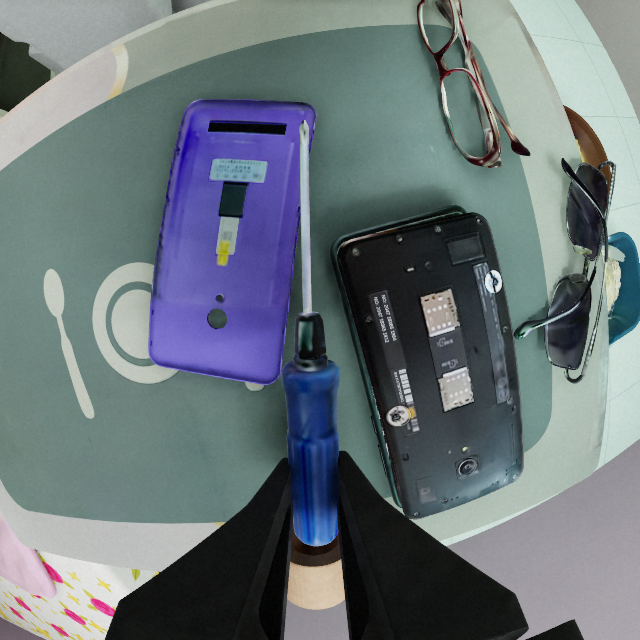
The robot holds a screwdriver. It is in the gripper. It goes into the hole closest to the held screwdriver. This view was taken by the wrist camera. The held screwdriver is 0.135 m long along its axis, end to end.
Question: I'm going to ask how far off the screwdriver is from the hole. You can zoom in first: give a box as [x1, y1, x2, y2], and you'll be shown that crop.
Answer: [160, 370, 430, 640]
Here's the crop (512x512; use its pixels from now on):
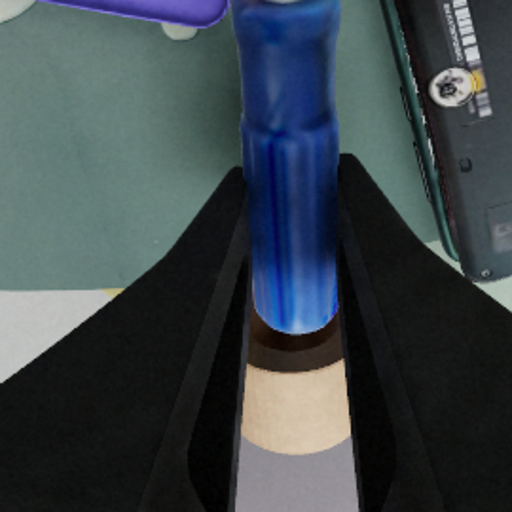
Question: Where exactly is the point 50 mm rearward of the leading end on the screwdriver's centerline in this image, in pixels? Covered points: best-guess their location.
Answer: (288, 104)
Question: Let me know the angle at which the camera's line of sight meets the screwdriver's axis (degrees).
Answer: 40°
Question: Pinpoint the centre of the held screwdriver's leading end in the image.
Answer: (297, 311)
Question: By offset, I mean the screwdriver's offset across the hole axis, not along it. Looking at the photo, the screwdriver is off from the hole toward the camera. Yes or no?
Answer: Yes
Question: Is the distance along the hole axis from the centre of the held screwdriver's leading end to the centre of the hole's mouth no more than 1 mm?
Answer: no
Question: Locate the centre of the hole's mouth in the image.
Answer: (292, 318)
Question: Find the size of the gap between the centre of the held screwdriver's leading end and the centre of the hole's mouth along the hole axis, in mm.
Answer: 11.5 mm
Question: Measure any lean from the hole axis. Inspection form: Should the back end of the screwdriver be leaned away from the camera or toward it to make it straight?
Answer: The back end should be leaned 5° away from the camera.
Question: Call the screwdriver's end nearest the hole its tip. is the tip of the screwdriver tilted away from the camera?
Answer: yes
